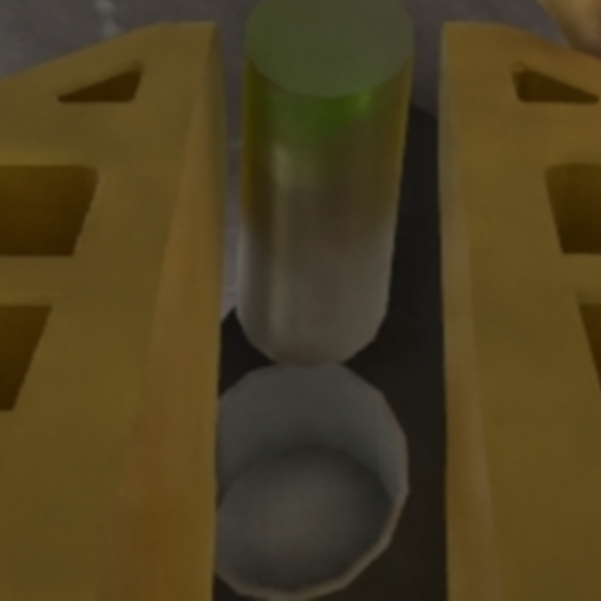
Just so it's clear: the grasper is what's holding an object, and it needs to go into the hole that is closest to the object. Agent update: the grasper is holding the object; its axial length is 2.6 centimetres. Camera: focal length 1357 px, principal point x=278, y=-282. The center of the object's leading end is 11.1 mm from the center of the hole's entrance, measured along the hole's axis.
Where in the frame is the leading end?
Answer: x=311, y=298

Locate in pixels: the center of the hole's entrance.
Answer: x=294, y=472

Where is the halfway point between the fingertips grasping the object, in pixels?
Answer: x=332, y=67

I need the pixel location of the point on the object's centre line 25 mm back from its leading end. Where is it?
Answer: x=325, y=50

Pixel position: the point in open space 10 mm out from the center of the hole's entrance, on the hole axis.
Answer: x=286, y=404

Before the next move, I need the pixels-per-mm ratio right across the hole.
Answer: 13.1

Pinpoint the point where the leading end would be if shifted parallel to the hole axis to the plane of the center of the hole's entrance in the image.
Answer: x=318, y=376

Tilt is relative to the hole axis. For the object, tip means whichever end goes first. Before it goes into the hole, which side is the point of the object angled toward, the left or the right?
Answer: It's angled toward the left.

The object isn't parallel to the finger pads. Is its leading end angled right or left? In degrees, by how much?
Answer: Left, 3.2 deg

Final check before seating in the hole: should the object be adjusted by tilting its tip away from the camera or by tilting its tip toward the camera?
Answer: It should be adjusted by tilting its tip 6.0° away from the camera.

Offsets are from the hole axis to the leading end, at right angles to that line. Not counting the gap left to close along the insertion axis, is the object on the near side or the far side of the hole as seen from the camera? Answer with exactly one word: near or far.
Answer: far

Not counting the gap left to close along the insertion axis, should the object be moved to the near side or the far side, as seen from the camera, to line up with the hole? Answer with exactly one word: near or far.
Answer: near

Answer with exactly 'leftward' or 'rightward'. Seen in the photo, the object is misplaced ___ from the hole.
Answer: rightward

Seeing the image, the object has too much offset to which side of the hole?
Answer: The right

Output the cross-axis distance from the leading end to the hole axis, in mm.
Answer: 7.7 mm
